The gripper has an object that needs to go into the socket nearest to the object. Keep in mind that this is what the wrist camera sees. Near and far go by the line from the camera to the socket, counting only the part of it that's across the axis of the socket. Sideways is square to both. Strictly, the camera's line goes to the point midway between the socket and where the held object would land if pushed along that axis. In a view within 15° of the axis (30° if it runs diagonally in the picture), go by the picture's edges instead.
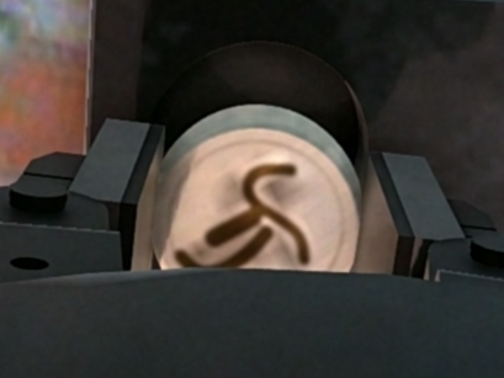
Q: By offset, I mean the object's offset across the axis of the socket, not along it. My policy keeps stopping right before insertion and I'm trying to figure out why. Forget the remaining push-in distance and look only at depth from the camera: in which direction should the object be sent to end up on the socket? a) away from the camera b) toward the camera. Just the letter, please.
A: b

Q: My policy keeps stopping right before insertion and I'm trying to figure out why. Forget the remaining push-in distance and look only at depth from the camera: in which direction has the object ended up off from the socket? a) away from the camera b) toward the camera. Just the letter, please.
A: a

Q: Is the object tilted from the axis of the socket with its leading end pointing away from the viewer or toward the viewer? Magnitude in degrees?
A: 6° away

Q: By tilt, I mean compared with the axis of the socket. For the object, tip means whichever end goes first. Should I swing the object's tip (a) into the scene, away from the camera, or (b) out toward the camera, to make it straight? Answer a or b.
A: b

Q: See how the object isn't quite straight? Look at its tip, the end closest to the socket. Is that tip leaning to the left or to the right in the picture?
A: Right
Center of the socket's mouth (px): [257, 152]
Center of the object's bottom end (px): [256, 202]
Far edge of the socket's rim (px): [296, 249]
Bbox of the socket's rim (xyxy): [144, 41, 367, 257]
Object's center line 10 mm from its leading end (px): [256, 226]
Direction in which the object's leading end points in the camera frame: [-0.02, -0.30, 0.95]
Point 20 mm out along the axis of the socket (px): [280, 205]
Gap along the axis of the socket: 4 mm
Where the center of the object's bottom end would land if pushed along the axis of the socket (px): [252, 192]
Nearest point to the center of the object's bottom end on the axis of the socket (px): [261, 162]
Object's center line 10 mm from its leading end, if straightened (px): [267, 230]
